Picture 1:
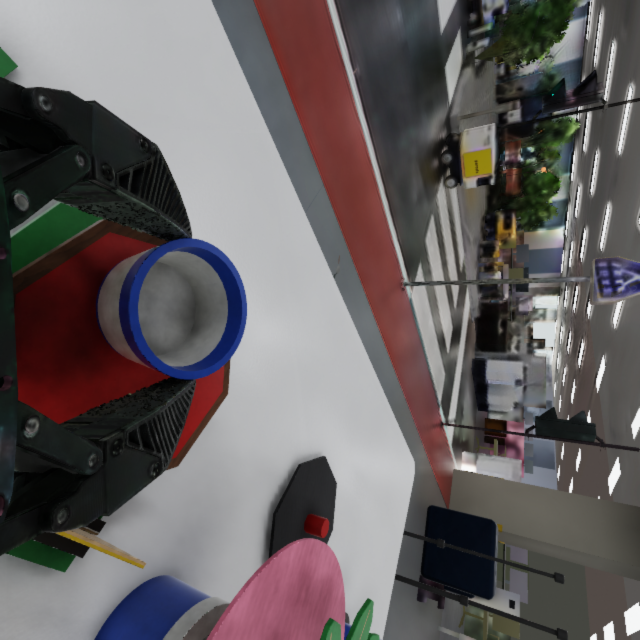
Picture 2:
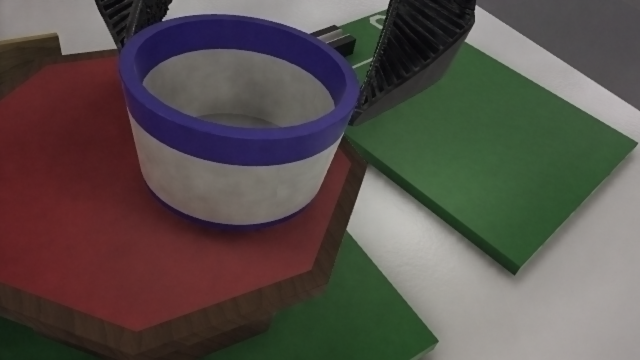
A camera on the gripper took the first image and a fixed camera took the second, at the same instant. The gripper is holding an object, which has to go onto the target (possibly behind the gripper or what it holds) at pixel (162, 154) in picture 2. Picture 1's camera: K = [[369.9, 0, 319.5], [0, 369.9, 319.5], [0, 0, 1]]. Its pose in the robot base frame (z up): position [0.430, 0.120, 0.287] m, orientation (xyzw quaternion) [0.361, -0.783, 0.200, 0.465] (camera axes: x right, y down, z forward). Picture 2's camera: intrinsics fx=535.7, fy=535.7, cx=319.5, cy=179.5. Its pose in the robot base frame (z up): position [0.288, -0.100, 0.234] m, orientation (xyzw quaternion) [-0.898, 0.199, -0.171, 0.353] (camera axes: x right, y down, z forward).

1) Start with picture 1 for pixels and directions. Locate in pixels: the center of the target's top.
(146, 355)

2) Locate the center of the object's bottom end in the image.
(152, 308)

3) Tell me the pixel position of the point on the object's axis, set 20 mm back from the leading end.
(174, 309)

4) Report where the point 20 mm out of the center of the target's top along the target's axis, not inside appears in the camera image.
(170, 357)

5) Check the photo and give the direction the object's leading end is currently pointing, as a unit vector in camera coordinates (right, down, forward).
[-0.83, -0.02, 0.55]

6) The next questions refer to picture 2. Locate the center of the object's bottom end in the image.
(234, 166)

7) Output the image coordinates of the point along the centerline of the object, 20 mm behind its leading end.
(239, 117)

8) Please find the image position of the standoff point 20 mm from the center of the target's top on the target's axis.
(159, 108)

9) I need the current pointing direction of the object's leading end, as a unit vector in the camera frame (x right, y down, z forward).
[-0.18, 0.75, 0.64]

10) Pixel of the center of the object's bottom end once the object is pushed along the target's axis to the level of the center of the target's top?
(233, 175)

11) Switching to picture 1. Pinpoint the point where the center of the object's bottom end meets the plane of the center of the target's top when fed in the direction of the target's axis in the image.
(147, 308)

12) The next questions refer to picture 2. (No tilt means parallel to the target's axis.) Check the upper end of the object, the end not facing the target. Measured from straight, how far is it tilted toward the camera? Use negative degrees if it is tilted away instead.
-4°

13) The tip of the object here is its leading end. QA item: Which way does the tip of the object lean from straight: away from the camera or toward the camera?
The tip leans 4° toward the camera.

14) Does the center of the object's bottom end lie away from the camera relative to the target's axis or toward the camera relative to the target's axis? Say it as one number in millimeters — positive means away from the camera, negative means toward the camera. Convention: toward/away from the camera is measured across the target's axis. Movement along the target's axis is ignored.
-9.6

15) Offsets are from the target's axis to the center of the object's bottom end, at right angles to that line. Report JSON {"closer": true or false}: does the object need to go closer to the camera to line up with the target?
{"closer": false}

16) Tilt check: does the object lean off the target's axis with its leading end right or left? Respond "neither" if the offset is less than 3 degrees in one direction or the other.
neither

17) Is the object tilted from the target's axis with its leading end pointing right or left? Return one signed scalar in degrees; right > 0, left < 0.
-1

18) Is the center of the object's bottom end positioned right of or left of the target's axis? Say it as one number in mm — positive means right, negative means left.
23.9

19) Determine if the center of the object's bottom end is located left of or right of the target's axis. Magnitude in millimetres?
23.9 mm right

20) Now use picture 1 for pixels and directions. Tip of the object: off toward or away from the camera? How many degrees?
Away, 4°

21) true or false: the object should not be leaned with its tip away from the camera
true
